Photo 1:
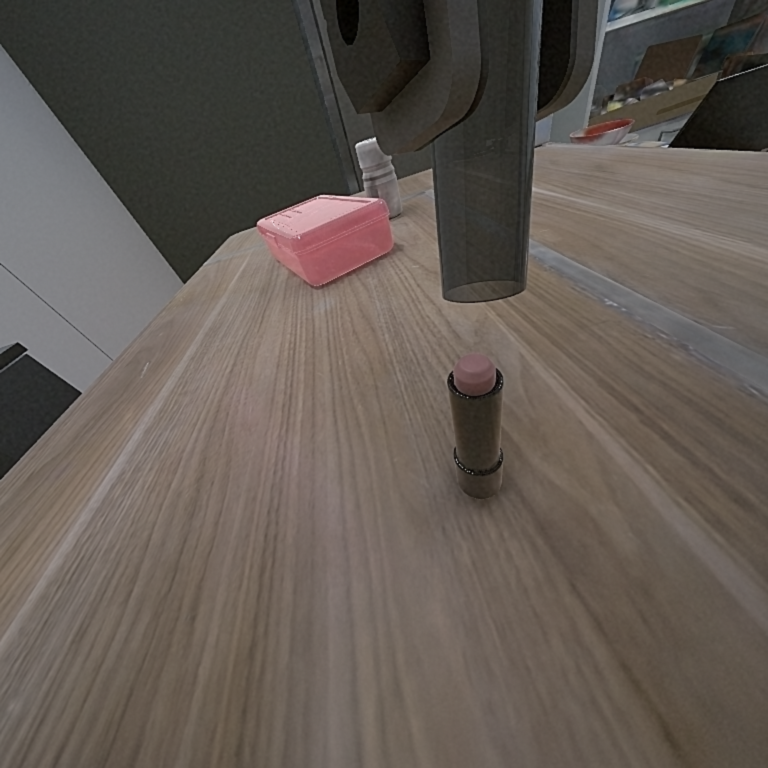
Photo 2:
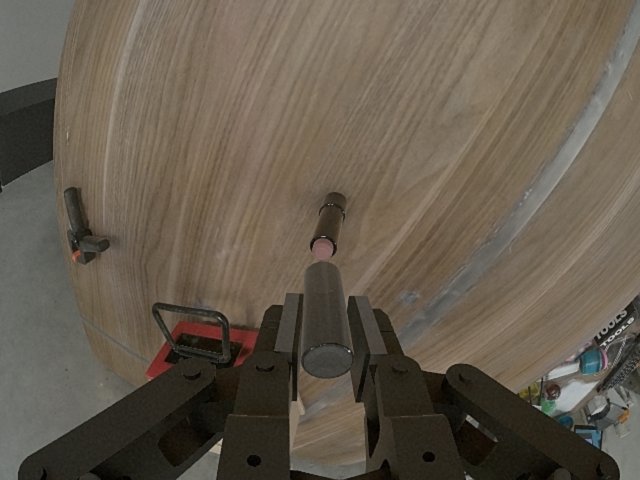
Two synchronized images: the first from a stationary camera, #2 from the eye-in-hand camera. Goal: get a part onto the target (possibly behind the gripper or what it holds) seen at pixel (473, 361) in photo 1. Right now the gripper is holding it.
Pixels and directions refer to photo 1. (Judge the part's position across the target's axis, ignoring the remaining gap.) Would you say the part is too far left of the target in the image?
No
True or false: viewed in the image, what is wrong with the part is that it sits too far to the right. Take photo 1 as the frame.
True
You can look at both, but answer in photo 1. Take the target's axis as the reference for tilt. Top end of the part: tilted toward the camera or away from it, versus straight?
Away
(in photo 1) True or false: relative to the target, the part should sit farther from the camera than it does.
False
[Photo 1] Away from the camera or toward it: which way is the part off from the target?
away
